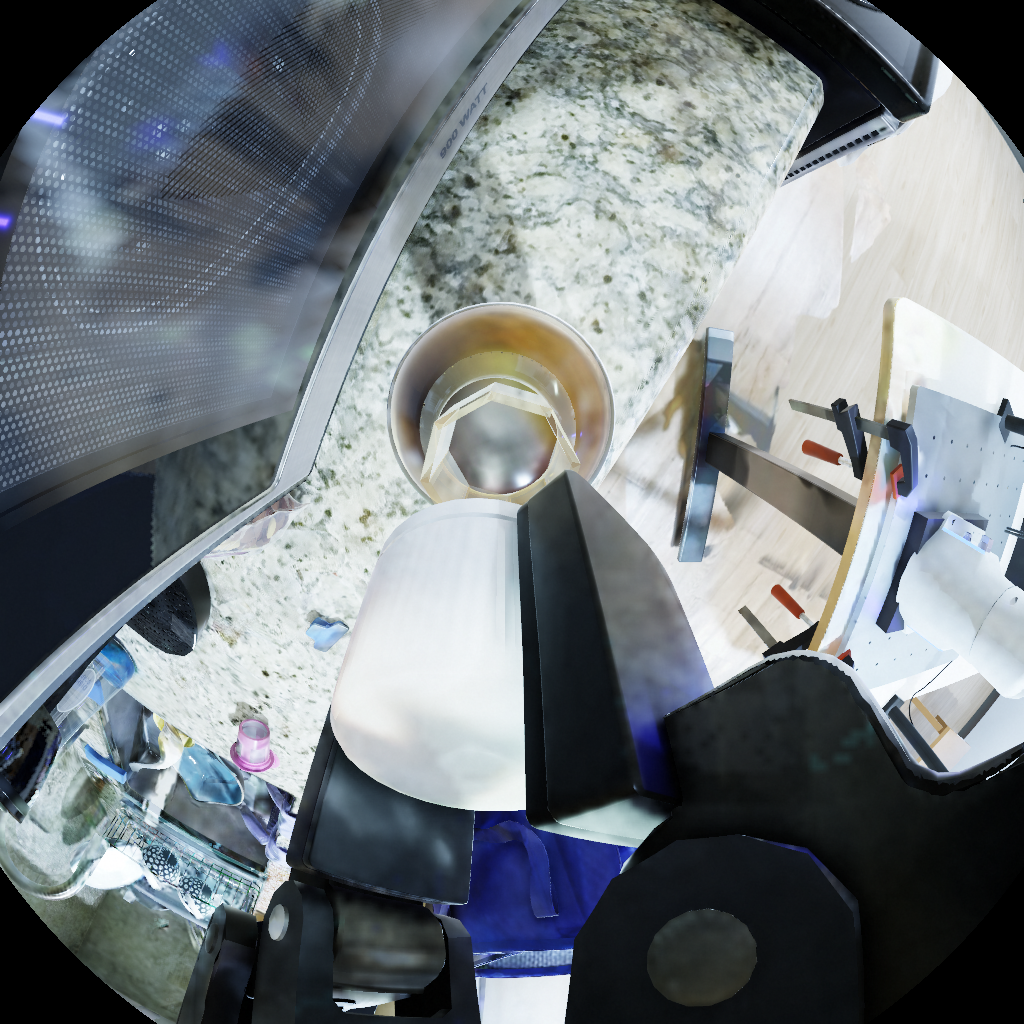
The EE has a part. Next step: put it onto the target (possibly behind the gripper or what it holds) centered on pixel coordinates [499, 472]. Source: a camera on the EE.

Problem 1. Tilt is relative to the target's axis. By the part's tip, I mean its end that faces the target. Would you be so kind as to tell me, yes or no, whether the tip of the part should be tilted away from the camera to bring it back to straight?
Yes

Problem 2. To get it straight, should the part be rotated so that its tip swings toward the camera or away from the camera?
Away from the camera

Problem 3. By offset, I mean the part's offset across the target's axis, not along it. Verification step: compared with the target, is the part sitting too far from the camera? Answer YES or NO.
YES

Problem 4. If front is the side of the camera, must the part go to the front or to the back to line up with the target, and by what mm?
To the front, 13.7 mm.

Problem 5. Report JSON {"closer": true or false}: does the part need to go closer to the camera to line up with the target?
{"closer": true}
